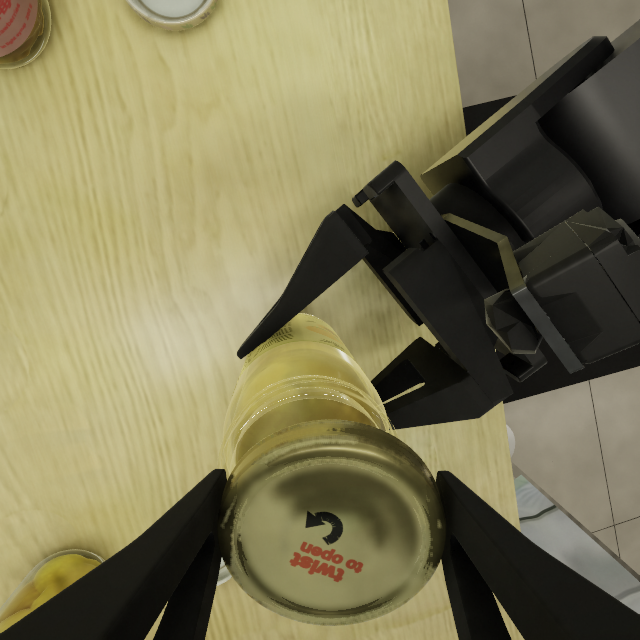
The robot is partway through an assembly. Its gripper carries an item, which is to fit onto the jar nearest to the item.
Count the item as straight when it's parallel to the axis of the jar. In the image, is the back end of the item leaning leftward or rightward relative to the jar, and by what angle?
Leftward, 6.7°
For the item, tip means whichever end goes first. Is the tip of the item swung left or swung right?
It's swung right.
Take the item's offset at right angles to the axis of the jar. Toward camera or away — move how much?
7 mm toward the camera.
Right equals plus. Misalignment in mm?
3 mm
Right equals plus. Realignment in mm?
-3 mm
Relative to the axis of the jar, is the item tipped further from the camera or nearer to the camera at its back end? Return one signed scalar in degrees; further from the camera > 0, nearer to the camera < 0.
5.6
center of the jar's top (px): (312, 479)
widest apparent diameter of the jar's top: 188 px
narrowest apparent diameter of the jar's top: 171 px
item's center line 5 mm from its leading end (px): (331, 531)
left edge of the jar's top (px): (219, 497)
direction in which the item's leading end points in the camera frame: [0.01, -0.26, 0.96]
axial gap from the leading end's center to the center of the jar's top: 7 mm
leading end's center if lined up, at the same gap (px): (314, 494)
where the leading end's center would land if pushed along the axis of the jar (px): (327, 499)
